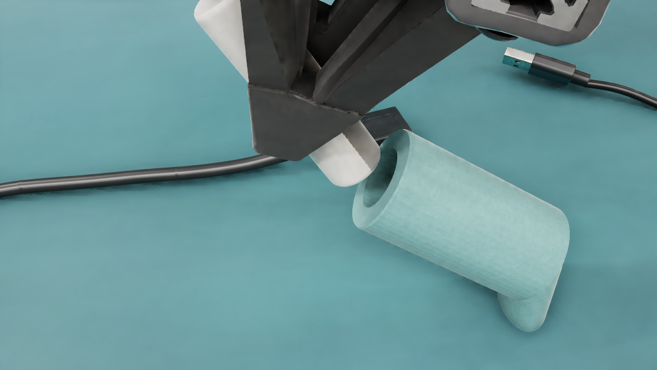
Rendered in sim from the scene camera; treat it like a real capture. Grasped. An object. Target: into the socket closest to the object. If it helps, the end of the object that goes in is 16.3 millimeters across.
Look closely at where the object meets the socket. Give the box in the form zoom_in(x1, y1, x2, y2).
zoom_in(310, 110, 430, 230)
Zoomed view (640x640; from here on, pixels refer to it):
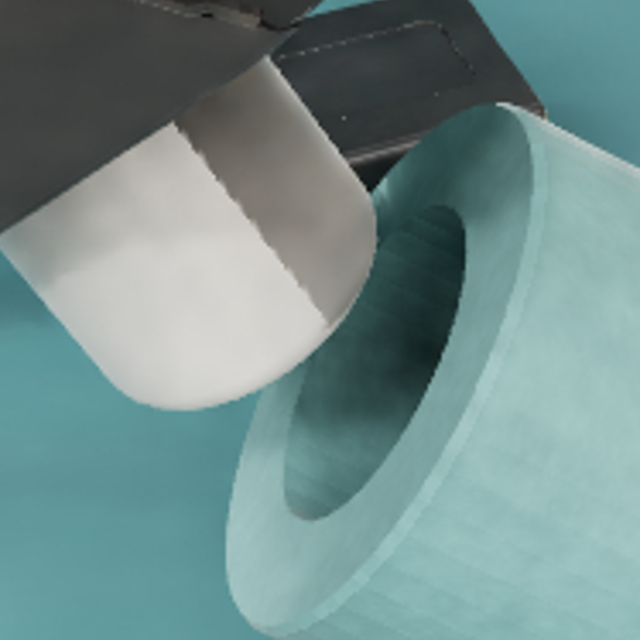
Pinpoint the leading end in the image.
(253, 305)
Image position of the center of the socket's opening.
(372, 362)
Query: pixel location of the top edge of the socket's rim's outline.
(449, 204)
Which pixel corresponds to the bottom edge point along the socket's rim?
(294, 519)
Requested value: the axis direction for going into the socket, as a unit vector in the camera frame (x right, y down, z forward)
[0.87, 0.41, 0.27]
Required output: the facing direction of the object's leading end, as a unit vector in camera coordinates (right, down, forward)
[0.54, 0.65, 0.54]
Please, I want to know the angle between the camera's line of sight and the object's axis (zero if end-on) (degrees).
57
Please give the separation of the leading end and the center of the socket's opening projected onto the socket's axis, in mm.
6.9
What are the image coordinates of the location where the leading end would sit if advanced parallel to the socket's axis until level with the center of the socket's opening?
(369, 361)
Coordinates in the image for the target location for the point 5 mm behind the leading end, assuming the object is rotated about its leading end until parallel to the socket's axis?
(168, 263)
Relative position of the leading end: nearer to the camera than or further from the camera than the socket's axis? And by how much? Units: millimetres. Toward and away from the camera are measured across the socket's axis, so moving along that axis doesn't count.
0.5 mm further
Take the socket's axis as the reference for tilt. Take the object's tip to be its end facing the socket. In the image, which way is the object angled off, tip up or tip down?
Tip down
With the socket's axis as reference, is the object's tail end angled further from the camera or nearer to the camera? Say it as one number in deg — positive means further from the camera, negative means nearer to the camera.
-18
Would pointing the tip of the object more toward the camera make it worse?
No
